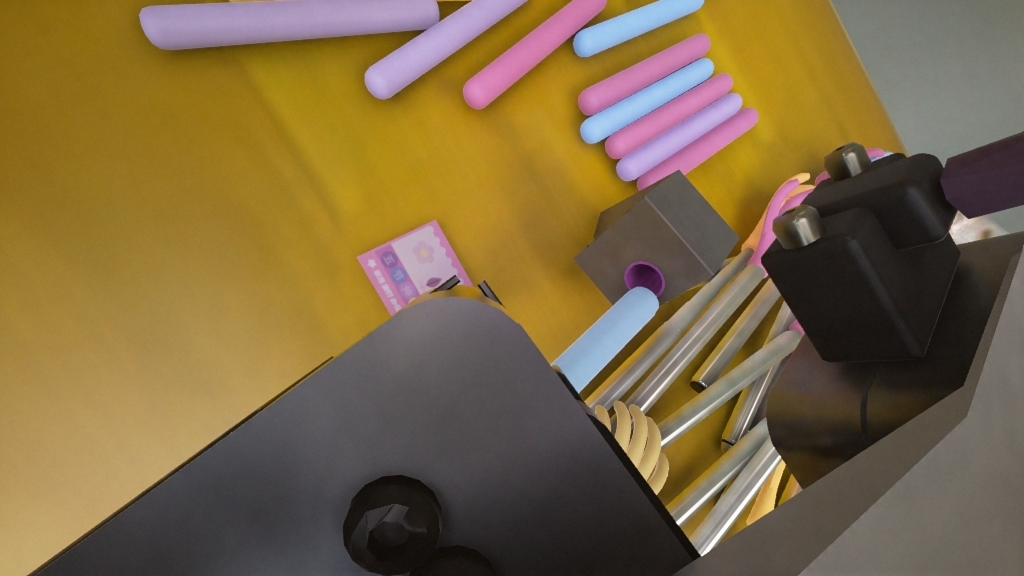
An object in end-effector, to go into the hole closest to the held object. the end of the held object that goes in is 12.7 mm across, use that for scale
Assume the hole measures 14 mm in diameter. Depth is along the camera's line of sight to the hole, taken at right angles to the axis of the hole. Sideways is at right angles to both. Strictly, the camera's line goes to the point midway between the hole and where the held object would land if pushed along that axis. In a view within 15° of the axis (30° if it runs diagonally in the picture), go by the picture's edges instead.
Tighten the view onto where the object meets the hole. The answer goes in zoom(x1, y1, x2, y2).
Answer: zoom(560, 230, 710, 380)
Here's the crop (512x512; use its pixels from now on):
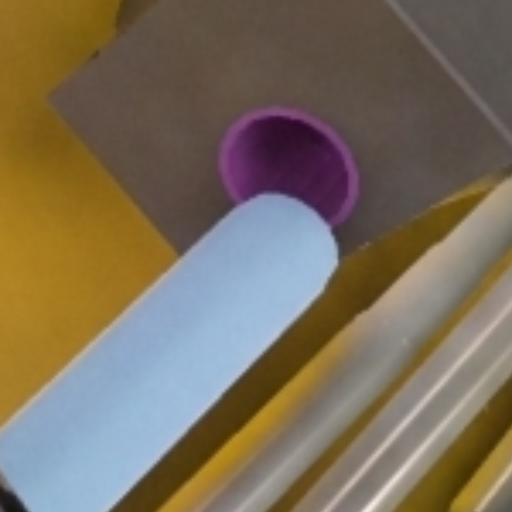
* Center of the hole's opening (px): [286, 172]
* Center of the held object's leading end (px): [295, 232]
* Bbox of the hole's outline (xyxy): [227, 116, 348, 227]
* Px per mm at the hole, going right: 9.1
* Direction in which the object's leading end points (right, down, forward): [0.72, -0.57, 0.40]
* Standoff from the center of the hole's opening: 5.1 mm
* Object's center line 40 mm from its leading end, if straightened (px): [120, 435]
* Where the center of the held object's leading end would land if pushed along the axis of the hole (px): [313, 210]
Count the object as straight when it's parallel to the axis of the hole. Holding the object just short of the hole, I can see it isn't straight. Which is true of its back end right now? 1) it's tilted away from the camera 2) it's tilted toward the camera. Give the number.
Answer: 1
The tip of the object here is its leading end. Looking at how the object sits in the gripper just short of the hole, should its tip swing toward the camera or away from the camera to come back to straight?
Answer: Its tip should swing 17° away from the camera.
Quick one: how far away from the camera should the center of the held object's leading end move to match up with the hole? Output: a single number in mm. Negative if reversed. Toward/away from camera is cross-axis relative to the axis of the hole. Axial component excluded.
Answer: -1.7
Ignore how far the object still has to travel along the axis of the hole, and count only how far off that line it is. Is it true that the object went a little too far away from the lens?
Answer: Yes
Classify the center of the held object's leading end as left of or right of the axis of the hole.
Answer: Right
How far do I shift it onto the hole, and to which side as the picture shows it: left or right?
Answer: 4.9 mm to the left
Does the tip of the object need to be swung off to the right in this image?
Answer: No.
